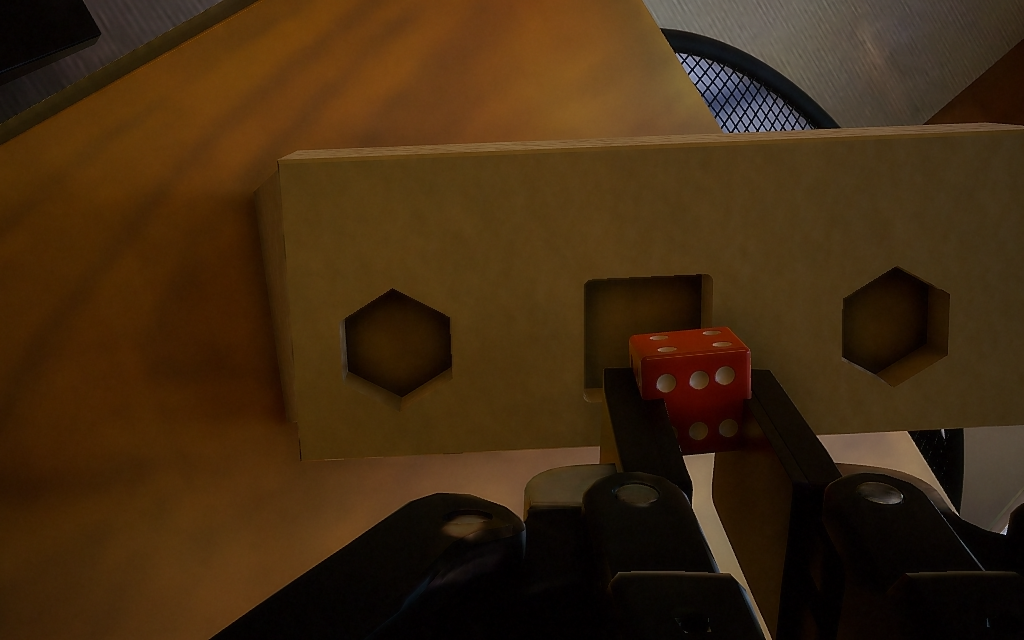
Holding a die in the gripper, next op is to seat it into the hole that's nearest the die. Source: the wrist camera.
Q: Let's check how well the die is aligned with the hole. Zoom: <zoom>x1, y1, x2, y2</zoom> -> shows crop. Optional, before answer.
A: <zoom>480, 260, 750, 530</zoom>
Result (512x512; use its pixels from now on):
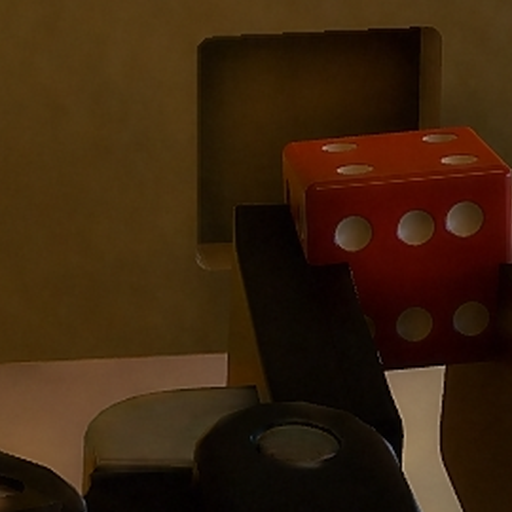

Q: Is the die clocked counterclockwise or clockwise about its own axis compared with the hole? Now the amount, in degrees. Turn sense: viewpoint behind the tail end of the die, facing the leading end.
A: Counterclockwise, 3 degrees

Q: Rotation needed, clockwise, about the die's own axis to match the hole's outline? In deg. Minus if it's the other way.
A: 3

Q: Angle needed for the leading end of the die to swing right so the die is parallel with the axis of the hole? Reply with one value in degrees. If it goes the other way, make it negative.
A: 0

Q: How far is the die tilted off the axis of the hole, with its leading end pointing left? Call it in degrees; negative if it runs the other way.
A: 0

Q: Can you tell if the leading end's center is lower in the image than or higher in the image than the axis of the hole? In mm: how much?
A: Lower, 2.2 mm

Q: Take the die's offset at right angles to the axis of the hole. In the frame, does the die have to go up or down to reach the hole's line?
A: It has to go up in the frame.

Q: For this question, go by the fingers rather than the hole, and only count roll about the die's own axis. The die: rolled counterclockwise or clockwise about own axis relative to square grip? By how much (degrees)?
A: Counterclockwise, 5 degrees

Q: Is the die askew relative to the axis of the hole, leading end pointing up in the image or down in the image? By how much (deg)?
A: Down, 1 degree

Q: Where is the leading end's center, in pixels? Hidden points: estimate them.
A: (379,223)

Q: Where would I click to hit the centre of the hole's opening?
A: (318,149)

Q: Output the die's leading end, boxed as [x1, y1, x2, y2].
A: [276, 123, 480, 322]

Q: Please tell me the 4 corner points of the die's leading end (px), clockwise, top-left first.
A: (276,141), (471,123), (480,303), (288,322)

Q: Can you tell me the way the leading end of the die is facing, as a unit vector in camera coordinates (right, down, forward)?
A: [-0.05, -0.19, 0.98]

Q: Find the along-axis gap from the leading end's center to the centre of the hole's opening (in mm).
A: 16.2 mm

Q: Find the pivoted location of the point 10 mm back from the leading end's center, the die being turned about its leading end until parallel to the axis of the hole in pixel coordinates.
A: (404,257)

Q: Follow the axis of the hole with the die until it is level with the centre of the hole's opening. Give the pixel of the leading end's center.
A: (343,175)
